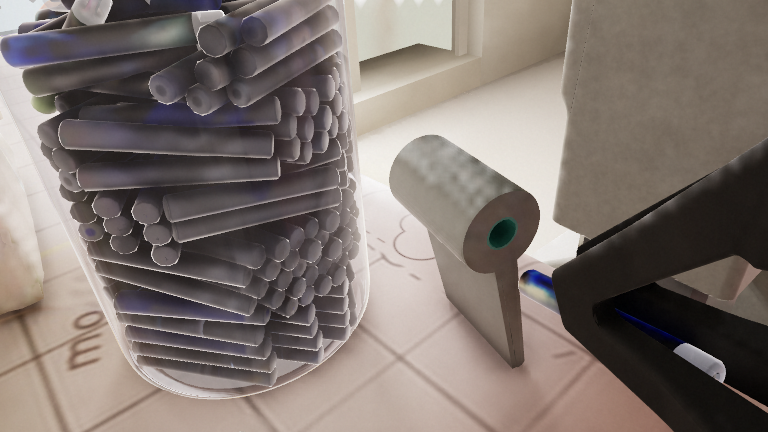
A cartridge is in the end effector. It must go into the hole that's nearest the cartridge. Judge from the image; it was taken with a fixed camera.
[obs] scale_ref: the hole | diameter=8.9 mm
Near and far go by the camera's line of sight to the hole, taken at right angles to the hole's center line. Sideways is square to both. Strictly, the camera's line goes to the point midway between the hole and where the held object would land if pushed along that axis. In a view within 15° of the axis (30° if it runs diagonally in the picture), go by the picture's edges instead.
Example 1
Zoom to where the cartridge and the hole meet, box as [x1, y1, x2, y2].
[430, 180, 590, 340]
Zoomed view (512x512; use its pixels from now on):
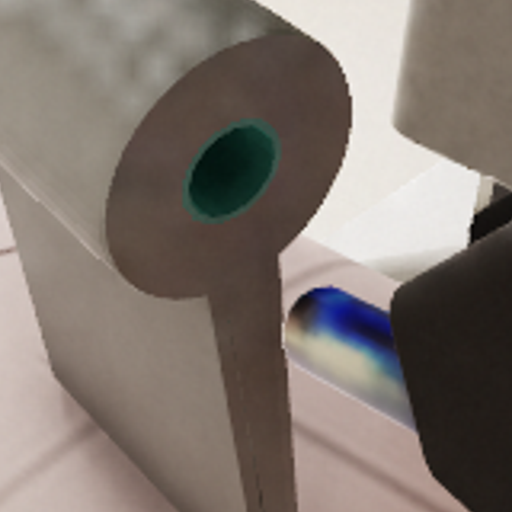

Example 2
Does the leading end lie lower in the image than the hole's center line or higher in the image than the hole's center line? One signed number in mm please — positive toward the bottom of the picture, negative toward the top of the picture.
5.7

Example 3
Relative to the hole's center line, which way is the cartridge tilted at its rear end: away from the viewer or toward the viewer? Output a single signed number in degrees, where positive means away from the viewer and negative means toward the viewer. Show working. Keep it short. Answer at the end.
If it were straight, the cartridge would be seen about 56° from end-on
It's seen about 46° from end-on
Its rear end leans 56 - 46 = 10° toward the viewer, so its leading end points away from the viewer
=> -10

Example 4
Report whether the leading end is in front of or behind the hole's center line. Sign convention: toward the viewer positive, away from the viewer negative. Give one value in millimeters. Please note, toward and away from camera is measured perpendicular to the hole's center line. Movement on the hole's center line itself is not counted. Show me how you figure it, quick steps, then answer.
Leading end at [312, 324], hole at [232, 172]
Gap along the axis ≈ 11.7 mm
Pushed straight in, it lands at [226, 251]
Its miss has a component of 46.8 px away from the viewer
Scale that way ≈ 7.25 px/mm
Offset = 46.8 / 7.25 = 6.5 mm
=> -6.5

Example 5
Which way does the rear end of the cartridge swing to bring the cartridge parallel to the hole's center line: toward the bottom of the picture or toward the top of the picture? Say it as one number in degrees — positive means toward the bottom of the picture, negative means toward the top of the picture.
10

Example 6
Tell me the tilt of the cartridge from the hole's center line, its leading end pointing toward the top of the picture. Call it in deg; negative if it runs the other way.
-10

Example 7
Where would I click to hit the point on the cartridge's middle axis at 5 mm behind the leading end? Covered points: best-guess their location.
[354, 346]

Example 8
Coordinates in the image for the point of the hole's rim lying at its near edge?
[205, 149]

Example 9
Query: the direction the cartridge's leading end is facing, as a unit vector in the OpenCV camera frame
[-0.43, -0.24, 0.87]

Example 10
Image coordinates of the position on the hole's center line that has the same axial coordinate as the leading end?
[322, 243]

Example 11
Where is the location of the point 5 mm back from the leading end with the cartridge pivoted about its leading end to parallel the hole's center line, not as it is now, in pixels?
[353, 359]
